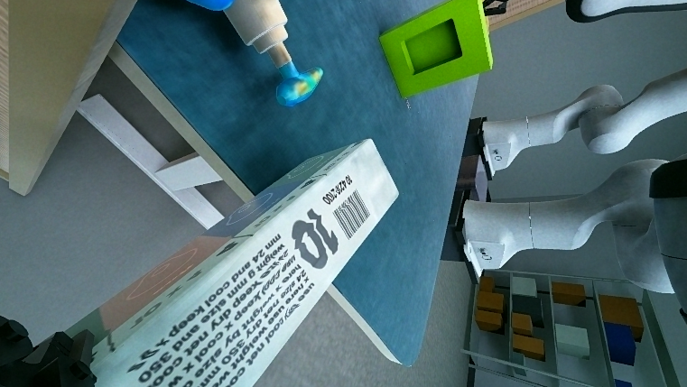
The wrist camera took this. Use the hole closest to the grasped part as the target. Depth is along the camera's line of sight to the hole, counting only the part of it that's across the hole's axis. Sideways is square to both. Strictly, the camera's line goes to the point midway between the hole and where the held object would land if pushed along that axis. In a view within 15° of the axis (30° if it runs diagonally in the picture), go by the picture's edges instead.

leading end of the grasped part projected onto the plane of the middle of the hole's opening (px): (426, 53)
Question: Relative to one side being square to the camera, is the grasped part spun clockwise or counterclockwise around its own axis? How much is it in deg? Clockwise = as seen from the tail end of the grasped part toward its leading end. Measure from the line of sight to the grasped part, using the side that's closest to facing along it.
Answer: clockwise, 22 degrees
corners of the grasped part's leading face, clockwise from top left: (310, 157), (374, 136), (400, 194), (335, 202)
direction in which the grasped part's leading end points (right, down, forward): [0.55, -0.54, 0.64]
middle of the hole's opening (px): (430, 49)
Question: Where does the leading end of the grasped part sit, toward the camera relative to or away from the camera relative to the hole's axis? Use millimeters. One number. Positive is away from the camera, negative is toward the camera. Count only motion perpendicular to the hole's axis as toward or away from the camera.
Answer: 8.2
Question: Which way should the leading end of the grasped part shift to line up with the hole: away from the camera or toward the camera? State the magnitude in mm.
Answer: toward, 8.2 mm
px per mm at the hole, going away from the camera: 0.8
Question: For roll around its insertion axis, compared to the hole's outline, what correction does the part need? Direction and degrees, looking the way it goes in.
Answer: Clockwise 6°
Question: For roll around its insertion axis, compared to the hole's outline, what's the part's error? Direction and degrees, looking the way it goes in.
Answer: Counterclockwise 6°
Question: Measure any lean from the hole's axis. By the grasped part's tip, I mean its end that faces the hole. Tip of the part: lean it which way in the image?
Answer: Left
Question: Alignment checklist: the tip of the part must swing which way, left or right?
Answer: left
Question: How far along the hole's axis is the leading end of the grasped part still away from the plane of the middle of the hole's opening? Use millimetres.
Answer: Hard to tell from this far: about 272 to 319 mm. A closer look would help.
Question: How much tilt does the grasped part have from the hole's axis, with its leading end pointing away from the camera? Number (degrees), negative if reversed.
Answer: 3
